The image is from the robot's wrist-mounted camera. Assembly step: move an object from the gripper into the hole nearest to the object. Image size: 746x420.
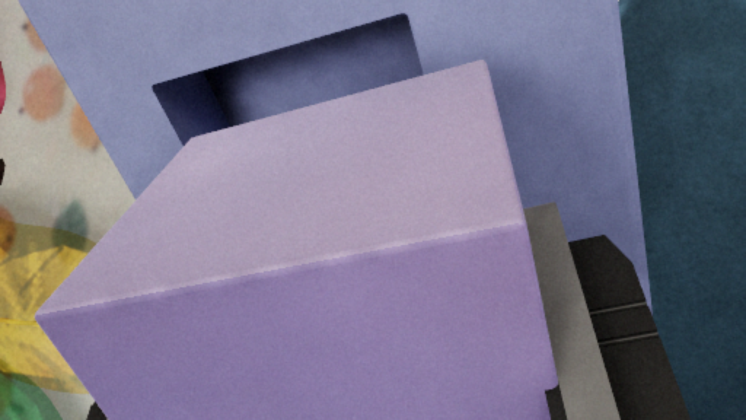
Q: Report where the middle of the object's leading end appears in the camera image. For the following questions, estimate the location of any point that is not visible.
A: (374, 227)
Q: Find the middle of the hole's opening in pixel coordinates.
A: (318, 168)
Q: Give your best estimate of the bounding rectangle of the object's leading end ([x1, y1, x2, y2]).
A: [190, 57, 540, 353]
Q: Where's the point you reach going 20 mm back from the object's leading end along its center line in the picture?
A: (364, 293)
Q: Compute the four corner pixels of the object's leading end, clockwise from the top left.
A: (190, 136), (484, 57), (540, 309), (292, 353)
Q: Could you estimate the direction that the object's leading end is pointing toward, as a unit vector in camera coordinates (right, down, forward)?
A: [0.08, -0.49, 0.87]
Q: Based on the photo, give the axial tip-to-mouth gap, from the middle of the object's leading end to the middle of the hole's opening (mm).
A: 18.4
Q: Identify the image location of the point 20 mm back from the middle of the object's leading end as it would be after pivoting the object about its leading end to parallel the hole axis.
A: (361, 298)
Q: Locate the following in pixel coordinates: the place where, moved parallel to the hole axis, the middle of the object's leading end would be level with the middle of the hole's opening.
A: (383, 178)
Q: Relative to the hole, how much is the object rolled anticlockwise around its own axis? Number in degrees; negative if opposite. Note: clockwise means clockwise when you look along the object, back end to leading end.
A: 0
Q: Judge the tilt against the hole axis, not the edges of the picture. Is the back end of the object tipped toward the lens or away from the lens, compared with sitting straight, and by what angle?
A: Toward the lens, 3°
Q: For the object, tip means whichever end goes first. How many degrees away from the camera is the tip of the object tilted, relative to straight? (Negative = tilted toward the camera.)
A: 3°
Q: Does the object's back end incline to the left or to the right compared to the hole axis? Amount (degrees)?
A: 1° right
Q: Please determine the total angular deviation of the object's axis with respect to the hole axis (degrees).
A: 4
